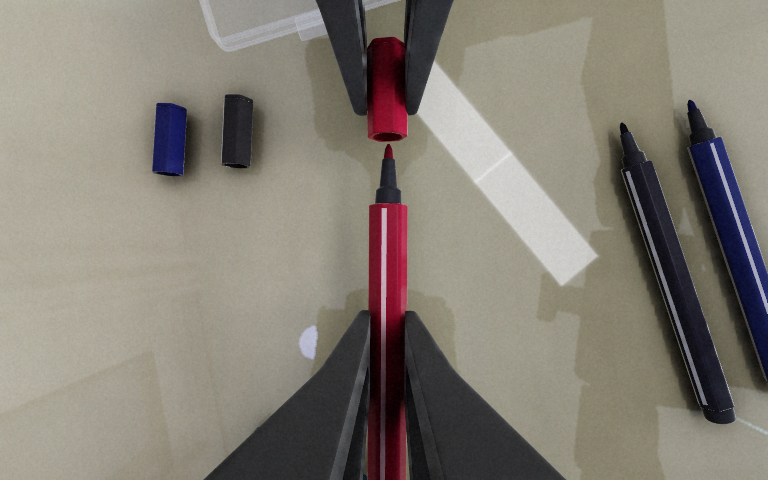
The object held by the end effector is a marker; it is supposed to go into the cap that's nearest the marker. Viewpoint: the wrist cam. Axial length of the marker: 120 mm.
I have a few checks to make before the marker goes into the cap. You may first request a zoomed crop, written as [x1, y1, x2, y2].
[300, 100, 470, 270]
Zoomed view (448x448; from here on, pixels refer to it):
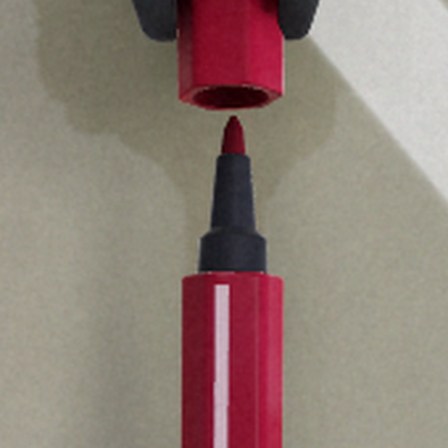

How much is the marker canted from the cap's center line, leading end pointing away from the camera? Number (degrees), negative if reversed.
1

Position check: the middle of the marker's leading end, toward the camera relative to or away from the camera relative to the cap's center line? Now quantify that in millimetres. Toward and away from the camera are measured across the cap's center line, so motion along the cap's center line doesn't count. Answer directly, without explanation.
toward, 0.4 mm

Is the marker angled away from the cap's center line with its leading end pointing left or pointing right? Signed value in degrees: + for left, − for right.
-1
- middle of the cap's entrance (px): (230, 98)
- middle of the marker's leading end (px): (233, 115)
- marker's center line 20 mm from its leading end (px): (232, 299)
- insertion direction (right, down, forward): [-0.01, -1.00, 0.00]
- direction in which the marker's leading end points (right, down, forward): [0.01, -1.00, 0.01]
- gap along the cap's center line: 2.0 mm
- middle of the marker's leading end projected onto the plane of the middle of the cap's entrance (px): (233, 97)
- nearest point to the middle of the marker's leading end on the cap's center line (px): (230, 116)
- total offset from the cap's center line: 0.5 mm
